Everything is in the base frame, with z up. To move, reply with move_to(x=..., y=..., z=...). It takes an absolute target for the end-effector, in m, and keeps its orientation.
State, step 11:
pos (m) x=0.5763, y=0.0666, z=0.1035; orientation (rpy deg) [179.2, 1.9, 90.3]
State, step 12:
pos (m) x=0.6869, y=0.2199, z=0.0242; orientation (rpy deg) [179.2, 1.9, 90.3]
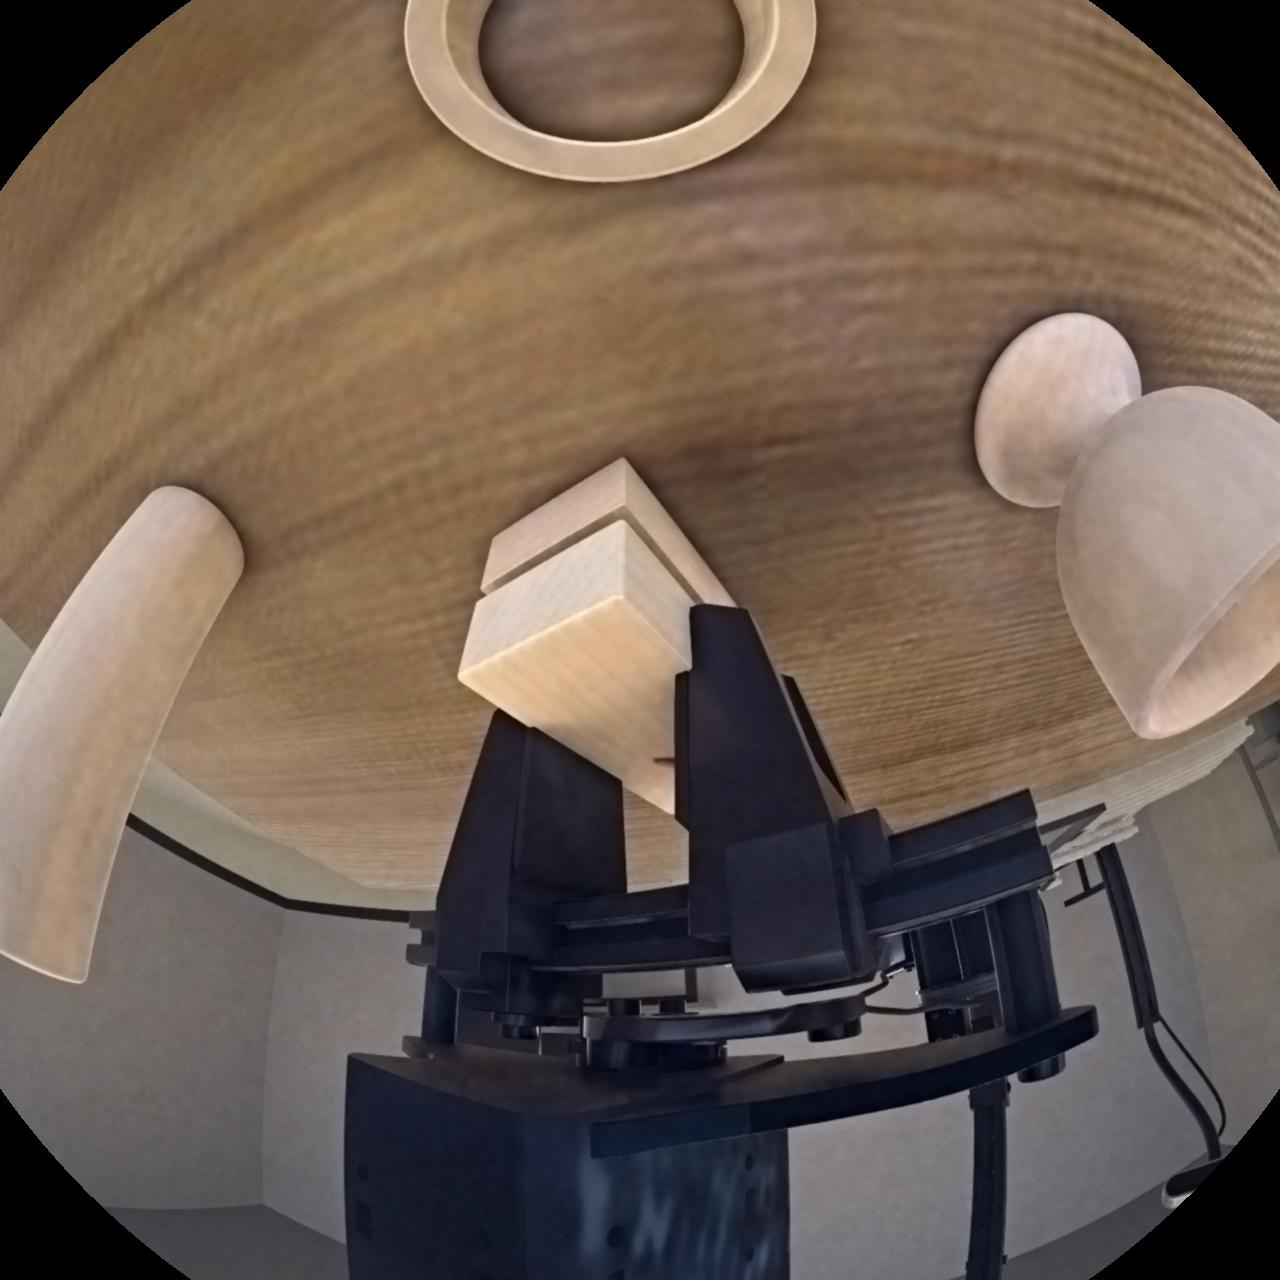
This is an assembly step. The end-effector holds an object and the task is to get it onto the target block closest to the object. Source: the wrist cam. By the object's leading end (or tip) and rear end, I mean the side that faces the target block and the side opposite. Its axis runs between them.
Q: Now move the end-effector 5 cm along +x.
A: move_to(x=0.7369, y=0.2199, z=0.0242)
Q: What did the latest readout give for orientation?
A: [179.2, 1.9, 90.3]
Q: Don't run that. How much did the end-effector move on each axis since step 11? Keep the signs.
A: x=0.1106, y=0.1533, z=-0.0793
